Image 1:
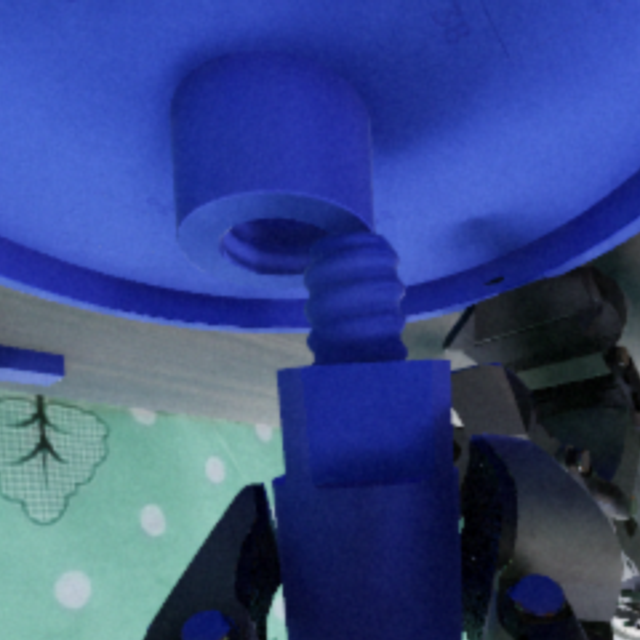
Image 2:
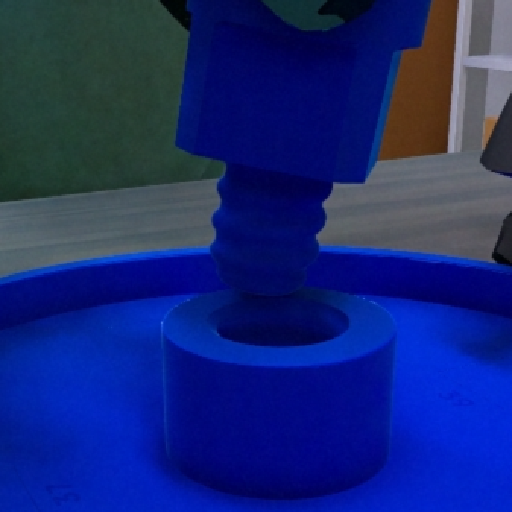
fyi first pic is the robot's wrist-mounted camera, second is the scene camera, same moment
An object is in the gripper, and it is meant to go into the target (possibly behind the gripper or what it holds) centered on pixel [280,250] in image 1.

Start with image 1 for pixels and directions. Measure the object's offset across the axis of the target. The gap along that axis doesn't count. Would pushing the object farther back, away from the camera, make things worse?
No
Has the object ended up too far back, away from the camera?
No
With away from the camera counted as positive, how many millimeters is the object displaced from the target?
-7 mm
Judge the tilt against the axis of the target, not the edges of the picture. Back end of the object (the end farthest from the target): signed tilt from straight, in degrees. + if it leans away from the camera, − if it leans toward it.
10°
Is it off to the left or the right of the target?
right
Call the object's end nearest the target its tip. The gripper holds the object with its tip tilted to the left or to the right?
The tip is tilted to the left.
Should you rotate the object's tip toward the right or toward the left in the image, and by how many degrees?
Toward the right, 2°
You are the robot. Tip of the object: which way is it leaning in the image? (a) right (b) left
b
